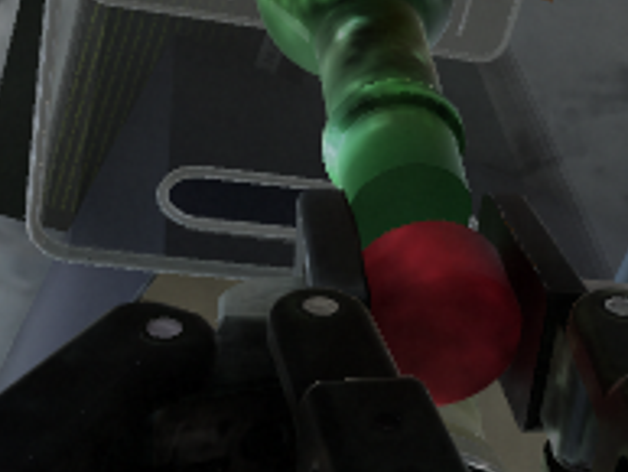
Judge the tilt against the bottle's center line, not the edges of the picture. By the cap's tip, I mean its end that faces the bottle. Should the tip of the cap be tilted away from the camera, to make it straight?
No
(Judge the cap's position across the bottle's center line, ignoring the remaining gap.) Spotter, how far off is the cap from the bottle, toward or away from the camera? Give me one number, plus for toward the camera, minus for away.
+5 mm
